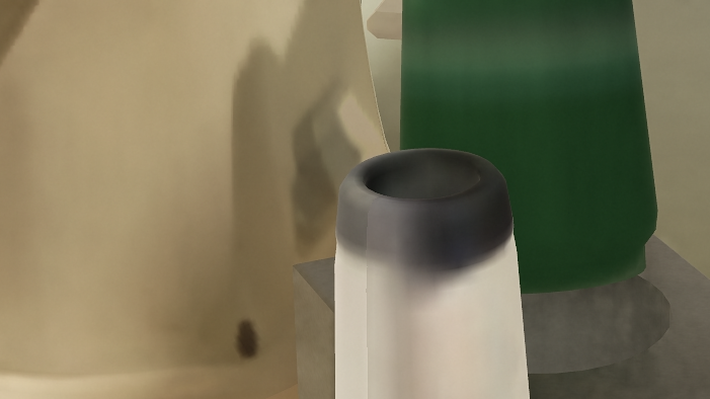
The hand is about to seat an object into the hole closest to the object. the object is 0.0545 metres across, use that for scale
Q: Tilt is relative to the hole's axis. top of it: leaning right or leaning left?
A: left
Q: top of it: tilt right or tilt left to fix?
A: right
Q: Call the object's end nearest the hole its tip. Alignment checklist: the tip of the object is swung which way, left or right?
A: right
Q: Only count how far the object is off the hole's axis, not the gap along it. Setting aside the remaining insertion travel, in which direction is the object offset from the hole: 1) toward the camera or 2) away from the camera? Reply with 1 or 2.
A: 2
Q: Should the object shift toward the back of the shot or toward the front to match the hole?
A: Toward the front
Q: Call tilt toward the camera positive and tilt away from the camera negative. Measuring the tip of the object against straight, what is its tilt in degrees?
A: +15°
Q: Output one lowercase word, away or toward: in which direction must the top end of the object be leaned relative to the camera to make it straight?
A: toward
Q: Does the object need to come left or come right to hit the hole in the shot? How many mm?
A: Right, 1.5 mm
